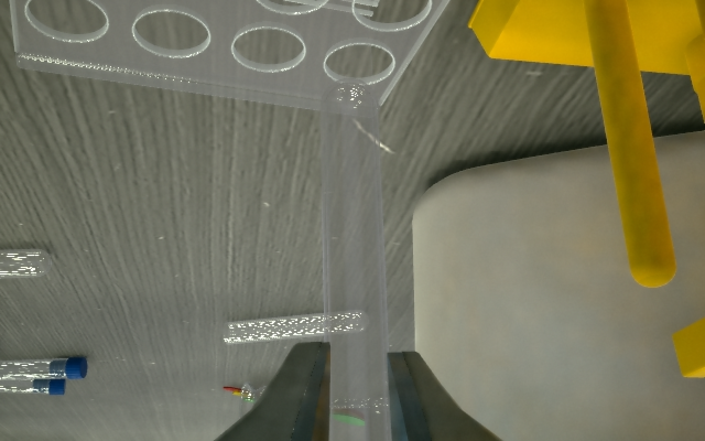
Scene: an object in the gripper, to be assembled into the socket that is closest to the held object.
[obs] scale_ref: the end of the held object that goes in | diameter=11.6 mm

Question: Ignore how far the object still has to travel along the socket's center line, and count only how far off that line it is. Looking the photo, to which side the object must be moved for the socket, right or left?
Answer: Right
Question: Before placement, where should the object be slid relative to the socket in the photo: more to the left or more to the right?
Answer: It should be slid more to the right.
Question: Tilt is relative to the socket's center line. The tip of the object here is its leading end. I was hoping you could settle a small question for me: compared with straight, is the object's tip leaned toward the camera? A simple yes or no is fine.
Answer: Yes
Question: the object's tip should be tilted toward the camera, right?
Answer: no
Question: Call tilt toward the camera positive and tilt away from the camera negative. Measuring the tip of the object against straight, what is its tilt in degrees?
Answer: +10°
